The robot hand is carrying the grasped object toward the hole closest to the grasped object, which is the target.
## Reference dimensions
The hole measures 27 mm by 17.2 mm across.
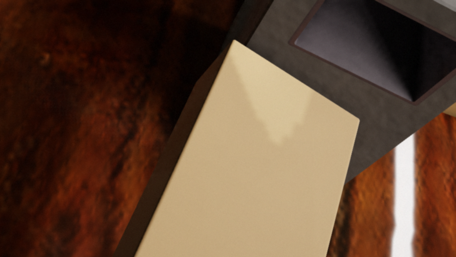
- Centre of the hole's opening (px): (379, 47)
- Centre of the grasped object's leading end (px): (275, 99)
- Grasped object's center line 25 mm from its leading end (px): (227, 230)
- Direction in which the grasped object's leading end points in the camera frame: [0.33, -0.78, 0.53]
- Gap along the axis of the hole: 17.4 mm
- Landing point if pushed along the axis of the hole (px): (296, 29)
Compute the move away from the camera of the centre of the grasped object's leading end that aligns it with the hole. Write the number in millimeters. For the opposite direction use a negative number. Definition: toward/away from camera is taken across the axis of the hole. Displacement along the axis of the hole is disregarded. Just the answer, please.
+0.5
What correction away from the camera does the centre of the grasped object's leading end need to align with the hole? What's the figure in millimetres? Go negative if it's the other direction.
+0.5
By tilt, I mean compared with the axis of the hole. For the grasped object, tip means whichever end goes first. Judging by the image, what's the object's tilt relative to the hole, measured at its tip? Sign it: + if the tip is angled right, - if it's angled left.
2.9°
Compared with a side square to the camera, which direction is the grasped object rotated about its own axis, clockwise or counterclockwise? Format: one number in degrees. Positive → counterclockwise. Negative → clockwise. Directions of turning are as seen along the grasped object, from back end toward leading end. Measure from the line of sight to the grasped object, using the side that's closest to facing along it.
-19.4
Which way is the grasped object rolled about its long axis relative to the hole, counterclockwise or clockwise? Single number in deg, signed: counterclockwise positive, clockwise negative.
-7.4
